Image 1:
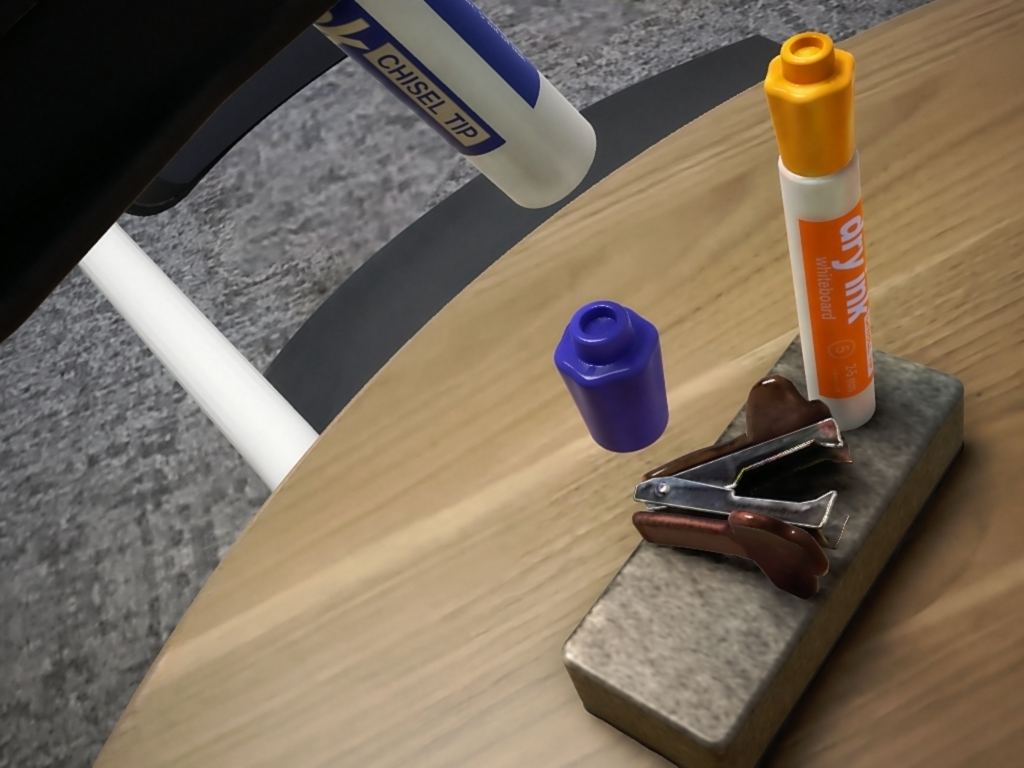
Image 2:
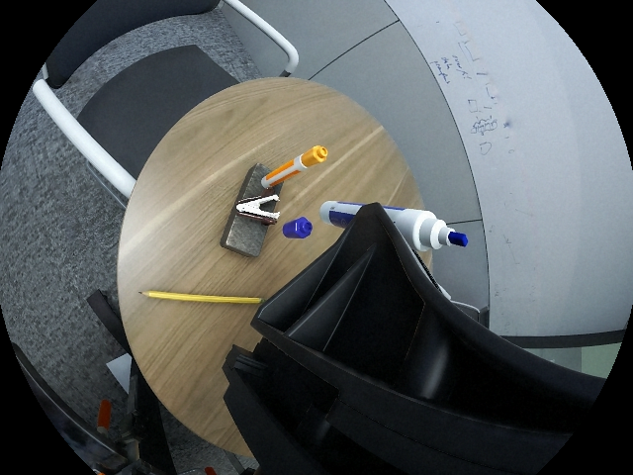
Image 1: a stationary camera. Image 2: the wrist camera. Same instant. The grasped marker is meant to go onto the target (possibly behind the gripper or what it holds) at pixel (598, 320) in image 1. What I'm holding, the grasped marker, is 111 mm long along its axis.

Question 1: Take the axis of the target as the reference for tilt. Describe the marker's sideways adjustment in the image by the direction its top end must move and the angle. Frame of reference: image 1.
Right, 22°
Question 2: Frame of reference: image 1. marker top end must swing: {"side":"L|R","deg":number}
{"side":"R","deg":22}
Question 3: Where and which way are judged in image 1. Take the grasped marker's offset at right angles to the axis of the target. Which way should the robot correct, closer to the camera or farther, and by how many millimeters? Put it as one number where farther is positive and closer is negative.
-8 mm
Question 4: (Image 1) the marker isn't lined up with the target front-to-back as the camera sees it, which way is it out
back, away from the camera
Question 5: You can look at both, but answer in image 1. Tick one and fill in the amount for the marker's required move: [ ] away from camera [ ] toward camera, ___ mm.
Toward camera, 8 mm
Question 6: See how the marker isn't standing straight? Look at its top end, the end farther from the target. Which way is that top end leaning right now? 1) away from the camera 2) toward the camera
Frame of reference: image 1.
2
